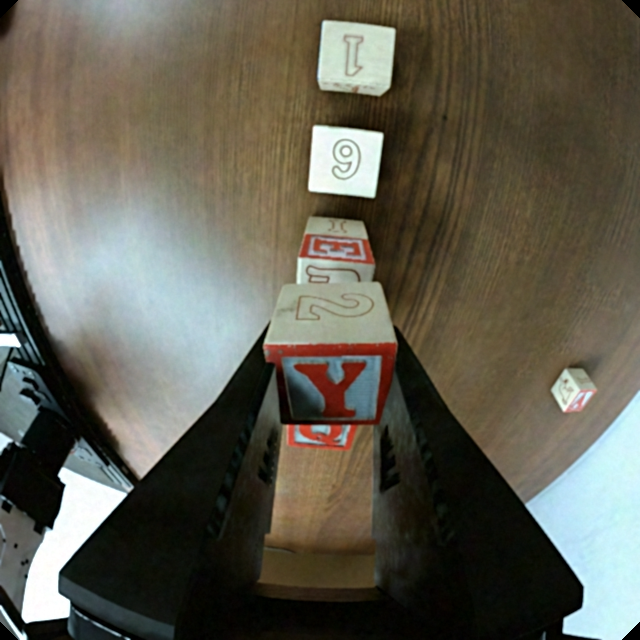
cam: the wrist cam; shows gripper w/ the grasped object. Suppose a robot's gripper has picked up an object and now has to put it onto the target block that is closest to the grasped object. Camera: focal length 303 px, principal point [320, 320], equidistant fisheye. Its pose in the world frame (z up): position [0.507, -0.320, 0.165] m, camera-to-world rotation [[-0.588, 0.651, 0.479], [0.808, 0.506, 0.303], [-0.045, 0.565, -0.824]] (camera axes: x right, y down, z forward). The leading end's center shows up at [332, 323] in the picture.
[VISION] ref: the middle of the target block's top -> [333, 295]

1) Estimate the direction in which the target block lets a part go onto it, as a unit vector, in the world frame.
[0.00, 0.00, -1.00]

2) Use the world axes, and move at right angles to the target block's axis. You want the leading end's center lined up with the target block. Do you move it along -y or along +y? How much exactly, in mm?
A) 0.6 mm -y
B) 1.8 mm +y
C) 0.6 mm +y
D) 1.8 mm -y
B

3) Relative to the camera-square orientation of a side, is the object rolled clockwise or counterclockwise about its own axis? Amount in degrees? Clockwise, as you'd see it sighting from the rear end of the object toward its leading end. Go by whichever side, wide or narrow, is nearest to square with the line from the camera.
Counterclockwise, 2 degrees

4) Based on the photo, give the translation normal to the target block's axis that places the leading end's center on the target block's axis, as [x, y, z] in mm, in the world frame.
[2.6, 1.8, 0.0]

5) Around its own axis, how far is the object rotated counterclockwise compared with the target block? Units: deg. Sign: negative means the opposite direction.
7

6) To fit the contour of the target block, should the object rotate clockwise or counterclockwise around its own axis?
Clockwise

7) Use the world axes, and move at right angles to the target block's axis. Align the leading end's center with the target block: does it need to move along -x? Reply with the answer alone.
No

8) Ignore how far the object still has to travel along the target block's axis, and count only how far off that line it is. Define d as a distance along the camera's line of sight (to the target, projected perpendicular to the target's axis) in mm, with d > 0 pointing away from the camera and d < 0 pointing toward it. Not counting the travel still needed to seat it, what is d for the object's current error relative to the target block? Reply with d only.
-3.2

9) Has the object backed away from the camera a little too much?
No

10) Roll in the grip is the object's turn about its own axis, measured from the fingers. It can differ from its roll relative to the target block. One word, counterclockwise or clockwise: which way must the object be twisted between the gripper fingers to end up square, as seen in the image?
clockwise

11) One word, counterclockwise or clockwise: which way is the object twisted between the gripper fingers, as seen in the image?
counterclockwise

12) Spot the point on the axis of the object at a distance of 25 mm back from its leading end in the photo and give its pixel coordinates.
[331, 377]

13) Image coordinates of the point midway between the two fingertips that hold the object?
[332, 337]

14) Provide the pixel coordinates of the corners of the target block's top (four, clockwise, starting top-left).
[297, 256], [375, 264], [363, 328], [295, 322]

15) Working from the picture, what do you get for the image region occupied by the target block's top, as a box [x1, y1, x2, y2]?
[295, 256, 375, 328]

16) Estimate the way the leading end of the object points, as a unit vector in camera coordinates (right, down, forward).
[0.04, -0.55, 0.84]

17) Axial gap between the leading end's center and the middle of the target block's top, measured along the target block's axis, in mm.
24.1 mm

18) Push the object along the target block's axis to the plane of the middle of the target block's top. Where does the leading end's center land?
[333, 288]

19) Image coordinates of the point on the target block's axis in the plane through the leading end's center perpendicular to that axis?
[332, 331]
